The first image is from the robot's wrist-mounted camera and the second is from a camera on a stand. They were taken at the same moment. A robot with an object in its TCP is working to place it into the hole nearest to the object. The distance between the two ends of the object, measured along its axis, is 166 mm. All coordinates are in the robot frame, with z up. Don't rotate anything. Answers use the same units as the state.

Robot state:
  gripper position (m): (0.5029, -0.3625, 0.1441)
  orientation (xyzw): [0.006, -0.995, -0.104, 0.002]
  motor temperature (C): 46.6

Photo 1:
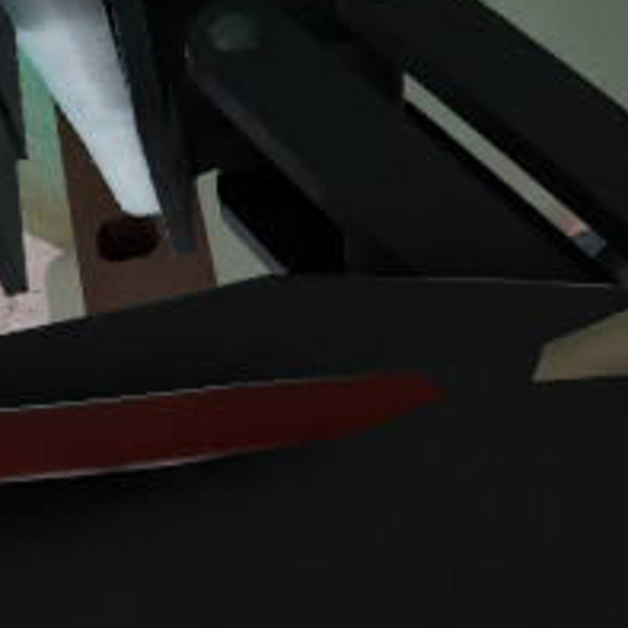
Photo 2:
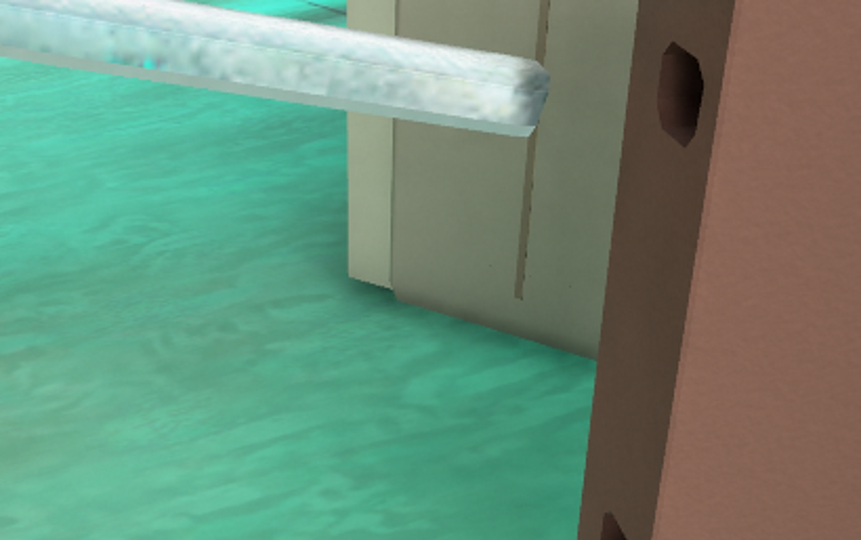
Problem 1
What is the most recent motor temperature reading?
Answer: 46.6 C
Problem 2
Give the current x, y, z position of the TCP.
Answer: (0.5029, -0.3625, 0.1441)
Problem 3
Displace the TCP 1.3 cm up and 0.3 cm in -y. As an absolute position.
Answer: (0.5029, -0.3655, 0.1571)
